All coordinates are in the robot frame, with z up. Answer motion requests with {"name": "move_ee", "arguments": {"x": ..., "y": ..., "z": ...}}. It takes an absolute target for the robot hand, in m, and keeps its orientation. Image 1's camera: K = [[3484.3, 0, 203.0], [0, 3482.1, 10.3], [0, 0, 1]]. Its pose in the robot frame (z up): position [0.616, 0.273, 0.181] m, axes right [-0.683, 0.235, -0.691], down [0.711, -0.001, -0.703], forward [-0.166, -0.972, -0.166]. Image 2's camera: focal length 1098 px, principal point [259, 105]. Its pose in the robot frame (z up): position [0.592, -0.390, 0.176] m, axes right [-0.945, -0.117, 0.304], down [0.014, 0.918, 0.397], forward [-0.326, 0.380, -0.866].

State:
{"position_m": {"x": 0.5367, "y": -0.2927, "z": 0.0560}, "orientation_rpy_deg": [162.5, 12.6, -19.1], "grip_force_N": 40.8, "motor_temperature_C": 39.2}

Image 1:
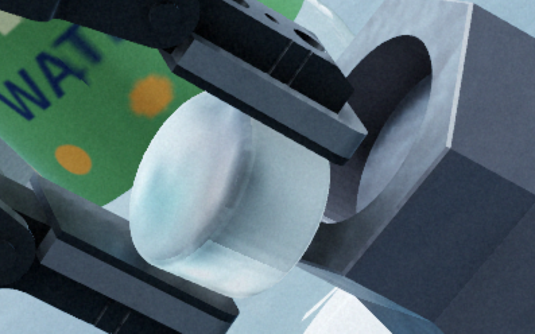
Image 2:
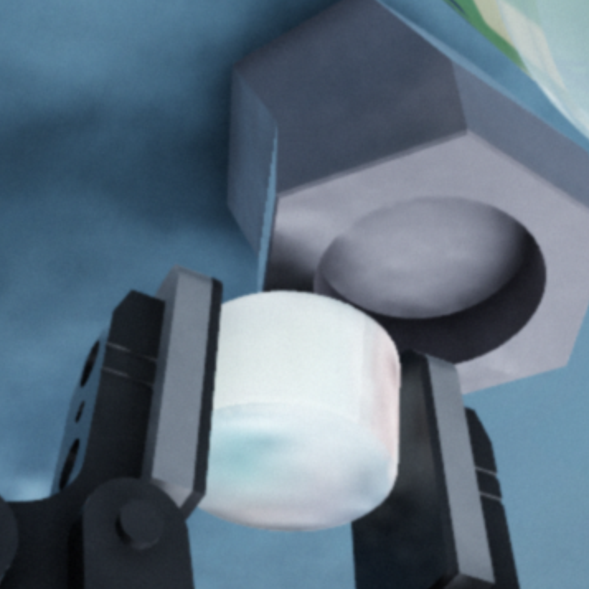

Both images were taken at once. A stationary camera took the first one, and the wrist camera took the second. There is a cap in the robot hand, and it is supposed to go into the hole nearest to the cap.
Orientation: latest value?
[162.5, 12.6, -19.1]
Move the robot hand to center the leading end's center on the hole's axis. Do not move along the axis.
{"name": "move_ee", "arguments": {"x": 0.5172, "y": -0.2982, "z": 0.0634}}
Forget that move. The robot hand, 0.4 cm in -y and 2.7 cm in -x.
{"name": "move_ee", "arguments": {"x": 0.5097, "y": -0.2967, "z": 0.0560}}
